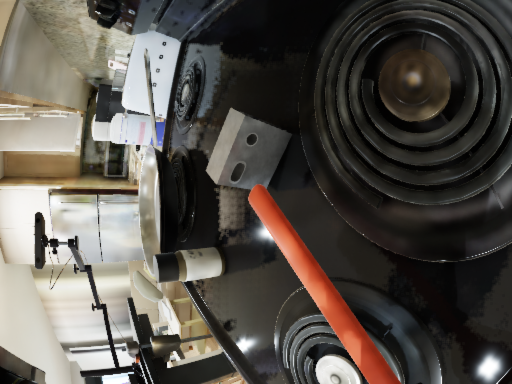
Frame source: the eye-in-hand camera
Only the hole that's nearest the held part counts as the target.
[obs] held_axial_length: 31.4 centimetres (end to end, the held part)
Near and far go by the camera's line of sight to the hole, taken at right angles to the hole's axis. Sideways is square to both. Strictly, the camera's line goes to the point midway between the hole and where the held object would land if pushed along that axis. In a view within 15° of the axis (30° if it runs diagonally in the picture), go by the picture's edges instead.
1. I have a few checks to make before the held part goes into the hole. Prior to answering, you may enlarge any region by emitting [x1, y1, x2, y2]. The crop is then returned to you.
[210, 130, 320, 240]
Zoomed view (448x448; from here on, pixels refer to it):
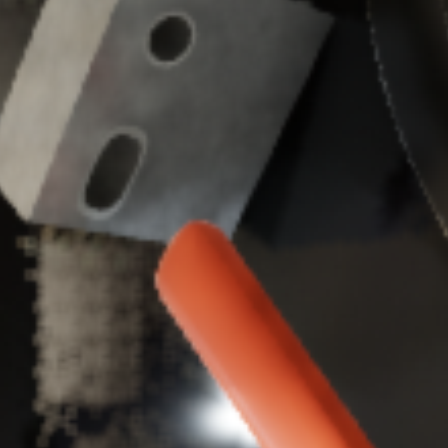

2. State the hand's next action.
Tilt the held part's back end 8° to the right, pivoting on its leading end. Move the held part 0.8 mm to the right and 1.7 mm further from the camera. Then guide it straight in.
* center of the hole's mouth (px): [112, 173]
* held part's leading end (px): [178, 245]
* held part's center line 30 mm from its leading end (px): [253, 354]
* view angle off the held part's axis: 47°
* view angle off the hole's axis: 39°
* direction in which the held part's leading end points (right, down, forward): [-0.42, -0.61, 0.67]
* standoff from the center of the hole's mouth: 30.9 mm
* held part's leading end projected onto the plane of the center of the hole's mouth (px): [105, 171]
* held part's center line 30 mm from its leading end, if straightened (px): [269, 336]
